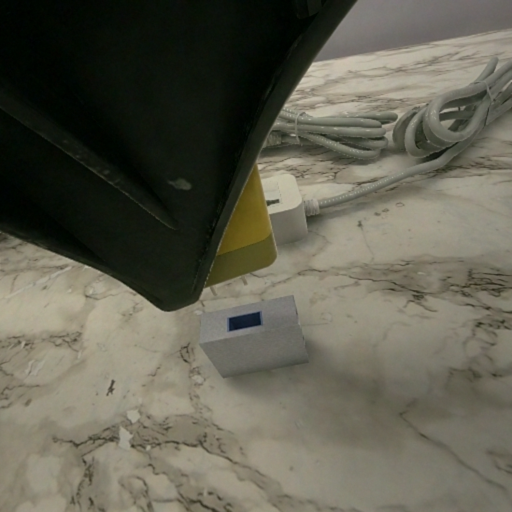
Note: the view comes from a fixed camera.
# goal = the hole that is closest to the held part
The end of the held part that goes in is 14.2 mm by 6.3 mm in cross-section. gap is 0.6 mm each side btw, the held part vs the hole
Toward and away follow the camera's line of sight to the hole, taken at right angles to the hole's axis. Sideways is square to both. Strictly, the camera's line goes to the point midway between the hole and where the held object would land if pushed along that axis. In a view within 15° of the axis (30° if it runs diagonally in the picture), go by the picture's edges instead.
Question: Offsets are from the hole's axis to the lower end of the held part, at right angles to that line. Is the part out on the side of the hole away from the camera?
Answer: No

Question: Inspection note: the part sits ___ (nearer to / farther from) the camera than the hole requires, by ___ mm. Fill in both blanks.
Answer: Nearer to, 2 mm

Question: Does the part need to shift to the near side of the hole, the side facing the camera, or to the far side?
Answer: far

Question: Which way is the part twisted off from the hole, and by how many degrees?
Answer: Counterclockwise, 9.9°

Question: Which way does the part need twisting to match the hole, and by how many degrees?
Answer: Clockwise, 9.9°

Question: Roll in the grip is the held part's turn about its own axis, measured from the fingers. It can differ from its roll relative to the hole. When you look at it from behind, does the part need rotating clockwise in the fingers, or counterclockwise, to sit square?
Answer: clockwise

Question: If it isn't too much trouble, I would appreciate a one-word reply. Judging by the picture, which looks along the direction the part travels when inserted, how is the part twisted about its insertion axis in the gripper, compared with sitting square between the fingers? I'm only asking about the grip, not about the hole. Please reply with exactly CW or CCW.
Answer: CCW

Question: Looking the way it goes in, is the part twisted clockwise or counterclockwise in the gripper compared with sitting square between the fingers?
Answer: It's twisted counterclockwise in the gripper.
